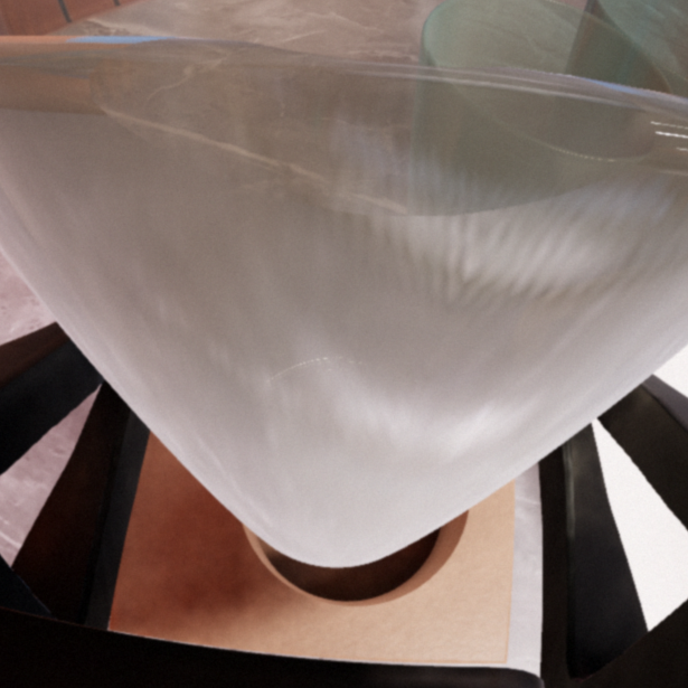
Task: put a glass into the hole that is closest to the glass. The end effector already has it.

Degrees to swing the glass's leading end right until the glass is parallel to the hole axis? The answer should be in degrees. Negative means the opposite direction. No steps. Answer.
1
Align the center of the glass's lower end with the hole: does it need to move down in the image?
yes
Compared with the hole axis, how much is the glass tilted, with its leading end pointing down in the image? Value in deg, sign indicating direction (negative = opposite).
8
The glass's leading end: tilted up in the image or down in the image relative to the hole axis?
down
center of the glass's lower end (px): [336, 462]
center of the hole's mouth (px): [355, 487]
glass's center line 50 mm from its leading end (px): [346, 375]
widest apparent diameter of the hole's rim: 233 px
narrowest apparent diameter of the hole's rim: 228 px
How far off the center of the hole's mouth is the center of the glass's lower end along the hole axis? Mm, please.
Unclear when looking along the axis: probably 5 to 22 mm. A side view would help.
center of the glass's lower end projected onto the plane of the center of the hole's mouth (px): [335, 469]
